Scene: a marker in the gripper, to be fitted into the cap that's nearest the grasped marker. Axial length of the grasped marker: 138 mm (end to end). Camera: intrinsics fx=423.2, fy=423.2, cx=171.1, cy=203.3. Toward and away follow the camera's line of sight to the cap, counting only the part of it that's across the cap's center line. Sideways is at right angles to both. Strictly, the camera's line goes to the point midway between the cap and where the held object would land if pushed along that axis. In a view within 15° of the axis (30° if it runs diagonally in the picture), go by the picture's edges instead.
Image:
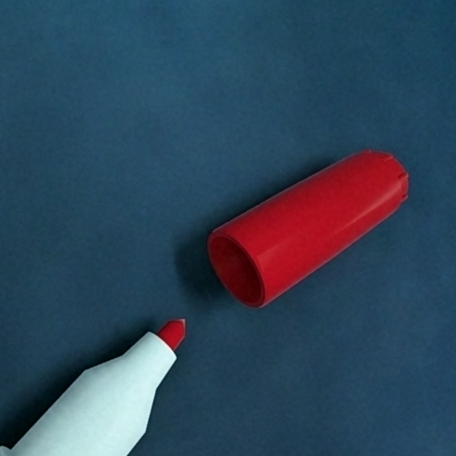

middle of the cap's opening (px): (234, 269)
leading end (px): (184, 318)
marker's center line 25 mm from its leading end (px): (85, 434)
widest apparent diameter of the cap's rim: 77 px
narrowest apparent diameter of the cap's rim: 33 px
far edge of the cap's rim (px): (221, 278)
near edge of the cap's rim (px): (249, 259)
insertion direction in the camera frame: [0.82, -0.42, 0.40]
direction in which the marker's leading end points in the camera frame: [0.65, -0.62, 0.44]
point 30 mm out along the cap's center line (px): (94, 357)

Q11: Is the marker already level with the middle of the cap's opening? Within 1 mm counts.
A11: no
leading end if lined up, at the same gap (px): (182, 302)
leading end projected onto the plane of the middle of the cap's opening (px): (235, 286)

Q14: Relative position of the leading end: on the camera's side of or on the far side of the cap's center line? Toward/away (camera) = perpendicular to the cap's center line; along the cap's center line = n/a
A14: far side

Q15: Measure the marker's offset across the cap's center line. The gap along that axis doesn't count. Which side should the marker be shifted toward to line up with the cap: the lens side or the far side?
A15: the lens side

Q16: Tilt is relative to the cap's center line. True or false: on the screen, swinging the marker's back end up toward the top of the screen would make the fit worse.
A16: False

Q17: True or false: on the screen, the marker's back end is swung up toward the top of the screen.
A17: False
